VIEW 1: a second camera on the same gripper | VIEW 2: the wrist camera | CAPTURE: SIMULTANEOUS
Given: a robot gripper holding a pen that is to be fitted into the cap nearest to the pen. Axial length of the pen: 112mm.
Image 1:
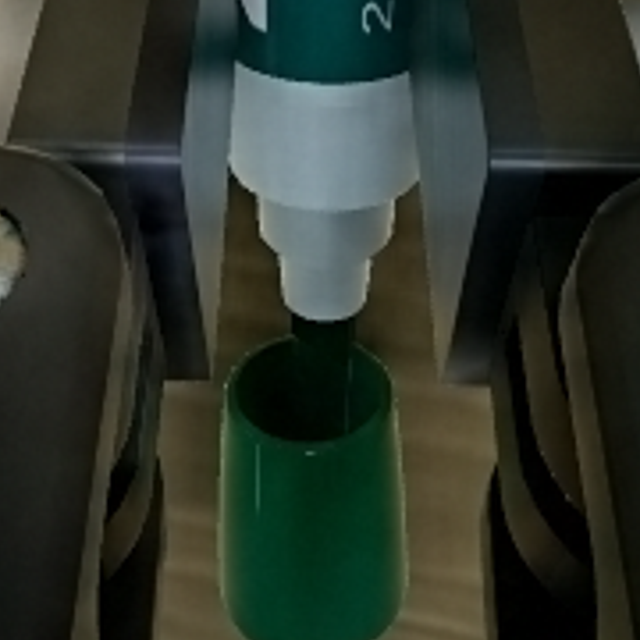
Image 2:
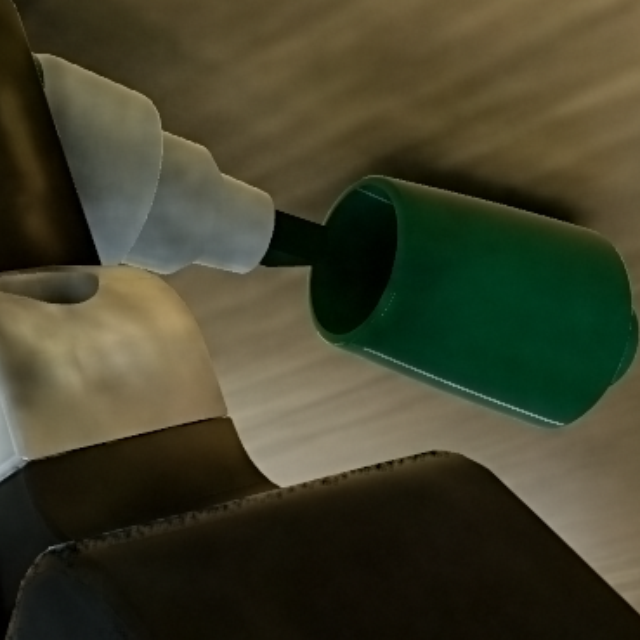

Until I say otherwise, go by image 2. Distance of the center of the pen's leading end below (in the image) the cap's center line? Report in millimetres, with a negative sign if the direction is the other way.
+0.2
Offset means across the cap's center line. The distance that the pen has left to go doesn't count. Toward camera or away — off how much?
3.0 mm toward the camera.
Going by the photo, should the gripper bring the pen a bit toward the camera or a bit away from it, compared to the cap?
A bit away from the camera, 3.0 mm.
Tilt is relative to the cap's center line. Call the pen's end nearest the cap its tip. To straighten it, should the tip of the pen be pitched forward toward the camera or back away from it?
The tip should be pitched forward toward the camera.
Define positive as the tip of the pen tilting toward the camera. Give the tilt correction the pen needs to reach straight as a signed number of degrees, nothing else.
2
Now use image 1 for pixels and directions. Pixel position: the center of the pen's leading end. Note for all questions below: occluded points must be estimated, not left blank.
[334, 352]
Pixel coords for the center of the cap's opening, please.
[309, 386]
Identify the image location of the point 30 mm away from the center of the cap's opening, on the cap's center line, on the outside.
[302, 90]
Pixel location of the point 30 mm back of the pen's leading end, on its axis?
[341, 40]
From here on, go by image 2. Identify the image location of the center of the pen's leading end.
[317, 249]
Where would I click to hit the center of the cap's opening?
[352, 258]
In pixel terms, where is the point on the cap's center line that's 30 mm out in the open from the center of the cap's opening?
[48, 159]
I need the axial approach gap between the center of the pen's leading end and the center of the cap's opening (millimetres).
5.3 mm
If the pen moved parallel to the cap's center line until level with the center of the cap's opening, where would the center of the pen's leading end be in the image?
[368, 266]
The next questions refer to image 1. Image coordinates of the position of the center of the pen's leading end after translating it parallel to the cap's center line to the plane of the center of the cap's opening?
[335, 400]
